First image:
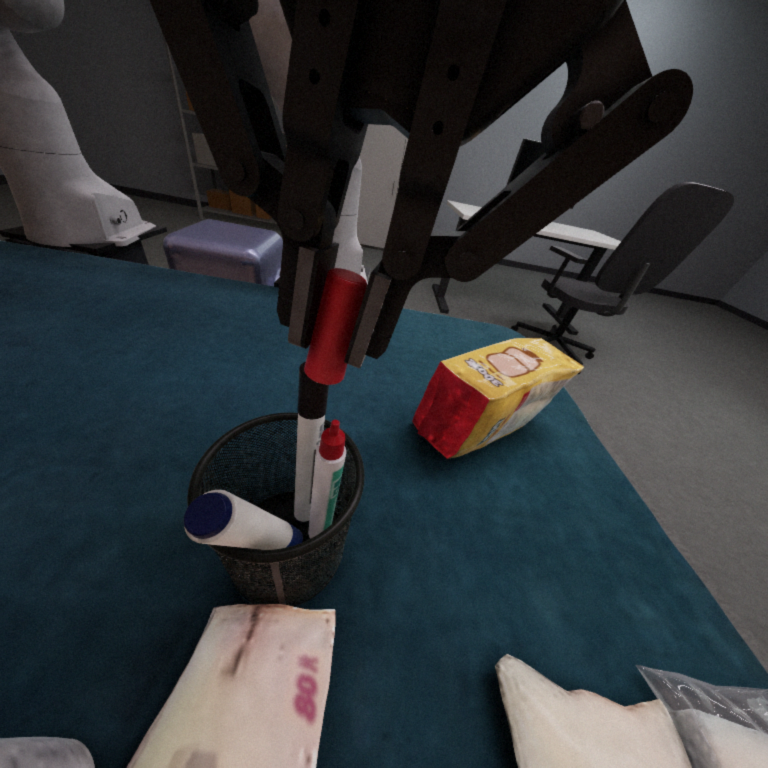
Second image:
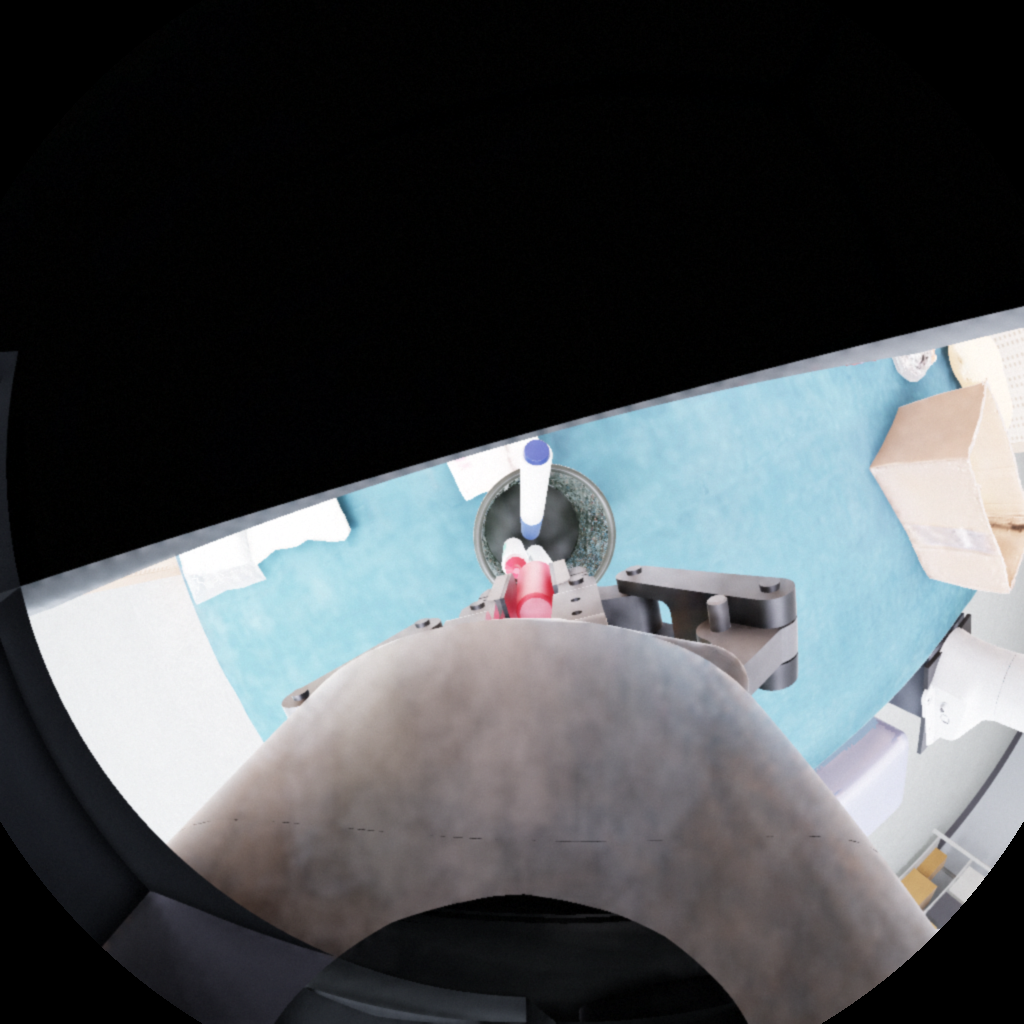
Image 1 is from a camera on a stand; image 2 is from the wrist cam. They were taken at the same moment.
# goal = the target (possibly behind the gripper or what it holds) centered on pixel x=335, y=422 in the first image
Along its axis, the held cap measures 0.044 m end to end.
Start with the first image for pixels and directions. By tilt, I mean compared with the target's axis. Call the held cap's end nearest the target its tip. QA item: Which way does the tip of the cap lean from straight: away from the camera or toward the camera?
The tip leans 3° toward the camera.
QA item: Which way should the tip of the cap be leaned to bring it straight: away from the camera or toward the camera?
The tip should be leaned 3° away from the camera.
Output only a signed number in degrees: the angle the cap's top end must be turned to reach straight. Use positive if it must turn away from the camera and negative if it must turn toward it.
-3
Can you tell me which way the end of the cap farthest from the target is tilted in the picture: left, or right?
Right
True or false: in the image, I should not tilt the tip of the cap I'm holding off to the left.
True
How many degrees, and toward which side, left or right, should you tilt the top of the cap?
9 degrees, left
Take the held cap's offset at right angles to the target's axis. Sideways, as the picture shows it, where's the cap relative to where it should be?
Too far left
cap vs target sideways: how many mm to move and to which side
6.6 mm, right
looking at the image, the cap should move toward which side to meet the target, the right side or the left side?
the right side
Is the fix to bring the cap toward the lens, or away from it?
Toward the lens, 3.9 mm.
